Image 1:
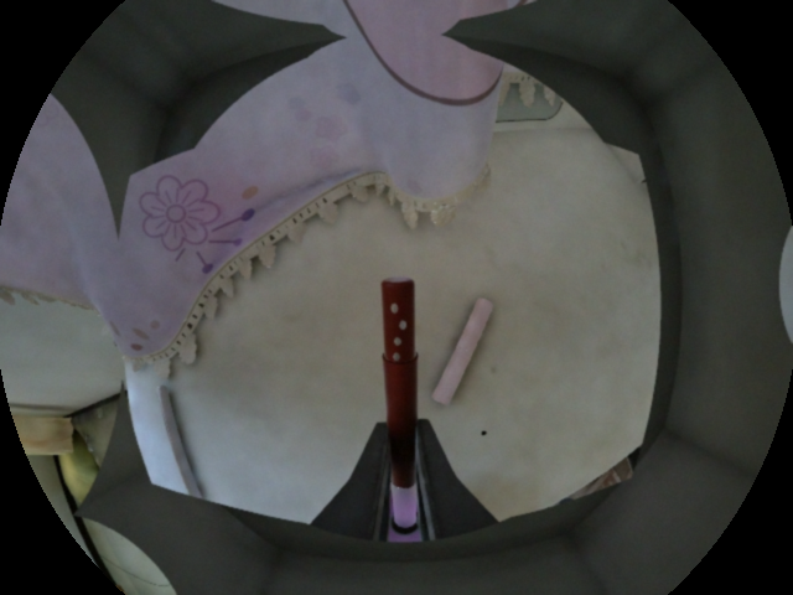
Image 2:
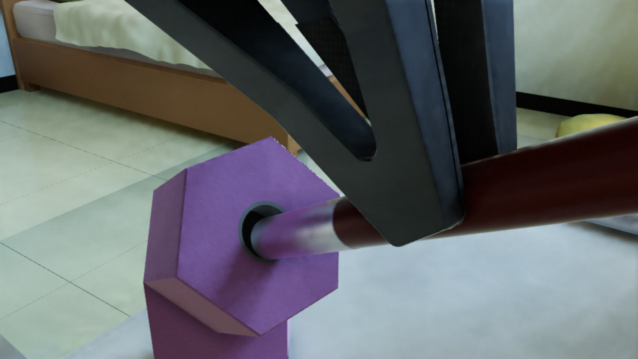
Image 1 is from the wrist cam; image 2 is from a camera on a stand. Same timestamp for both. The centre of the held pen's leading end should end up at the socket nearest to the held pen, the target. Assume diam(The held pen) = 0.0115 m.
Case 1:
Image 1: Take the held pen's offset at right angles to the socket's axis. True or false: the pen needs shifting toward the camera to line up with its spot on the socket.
True
